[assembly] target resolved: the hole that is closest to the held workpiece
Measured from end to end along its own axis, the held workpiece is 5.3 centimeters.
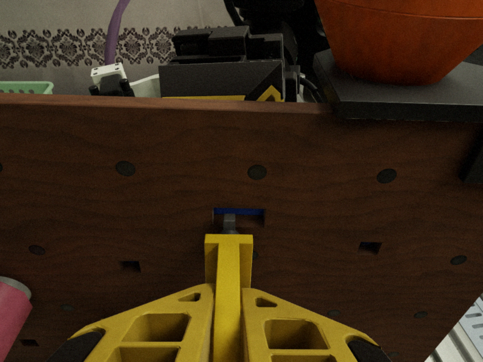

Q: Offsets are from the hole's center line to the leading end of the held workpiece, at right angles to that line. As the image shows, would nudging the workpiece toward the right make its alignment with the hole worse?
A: No

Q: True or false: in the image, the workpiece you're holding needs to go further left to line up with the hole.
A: False

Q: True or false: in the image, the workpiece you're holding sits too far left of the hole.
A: True

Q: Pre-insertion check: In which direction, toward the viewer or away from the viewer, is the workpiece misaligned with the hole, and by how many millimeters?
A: Away from the viewer, 5.3 mm

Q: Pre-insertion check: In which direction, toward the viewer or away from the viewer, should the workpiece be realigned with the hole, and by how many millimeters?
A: Toward the viewer, 5.3 mm

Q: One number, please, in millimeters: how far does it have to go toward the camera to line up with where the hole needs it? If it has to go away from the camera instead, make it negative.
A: +5.3 mm

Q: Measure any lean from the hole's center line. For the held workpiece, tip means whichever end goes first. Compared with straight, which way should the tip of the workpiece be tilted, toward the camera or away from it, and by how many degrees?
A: Toward the camera, 7°

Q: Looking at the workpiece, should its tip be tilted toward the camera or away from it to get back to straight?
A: toward

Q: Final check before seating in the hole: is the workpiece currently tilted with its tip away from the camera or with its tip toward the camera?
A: It is tilted with its tip 7° away from the camera.
